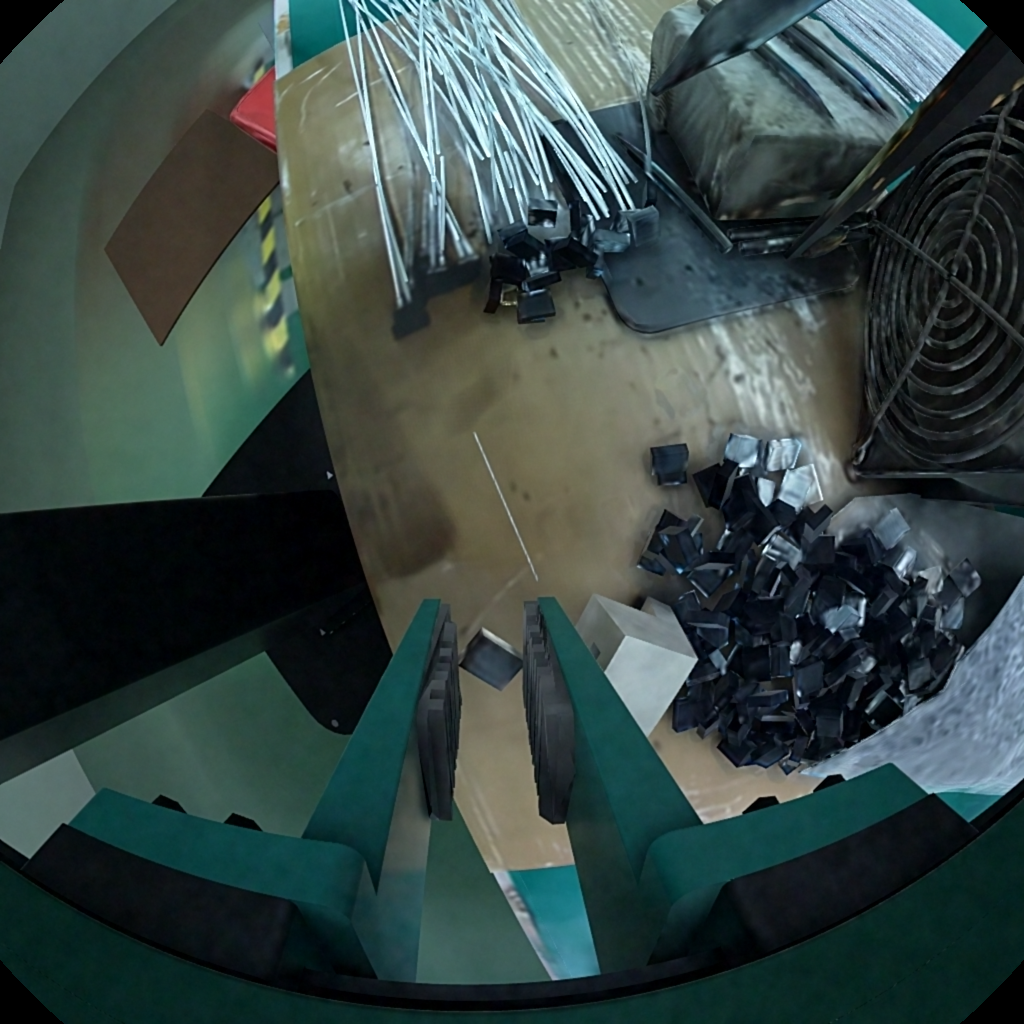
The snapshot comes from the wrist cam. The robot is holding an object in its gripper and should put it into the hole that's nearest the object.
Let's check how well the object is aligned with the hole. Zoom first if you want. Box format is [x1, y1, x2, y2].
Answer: [420, 580, 650, 810]
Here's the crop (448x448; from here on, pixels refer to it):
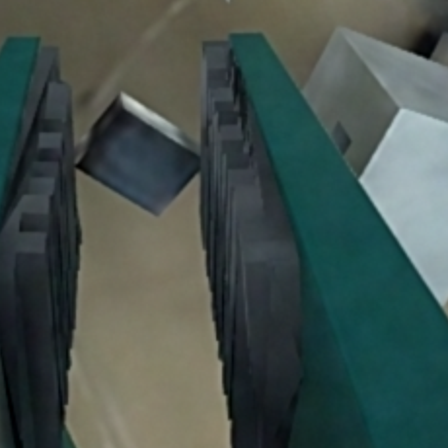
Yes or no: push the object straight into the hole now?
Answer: No. Tilt the object's rear end 13 degrees toward the bottom of the picture and 5 degrees further from the camera, pivoting on its leading end. Shift the object 7.6 mm toward the top of the picture. Then slide it straight in.
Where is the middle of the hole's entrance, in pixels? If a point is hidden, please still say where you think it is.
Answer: (325,165)
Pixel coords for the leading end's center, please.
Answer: (180,180)
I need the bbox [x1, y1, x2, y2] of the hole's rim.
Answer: [299, 120, 352, 210]
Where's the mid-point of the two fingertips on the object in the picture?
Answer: (136,134)
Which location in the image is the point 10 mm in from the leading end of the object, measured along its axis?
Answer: (117,141)
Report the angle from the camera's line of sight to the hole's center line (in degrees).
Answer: 62
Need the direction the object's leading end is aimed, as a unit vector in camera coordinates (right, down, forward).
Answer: [0.78, 0.59, 0.22]
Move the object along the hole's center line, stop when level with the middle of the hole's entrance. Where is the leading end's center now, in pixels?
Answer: (307,218)
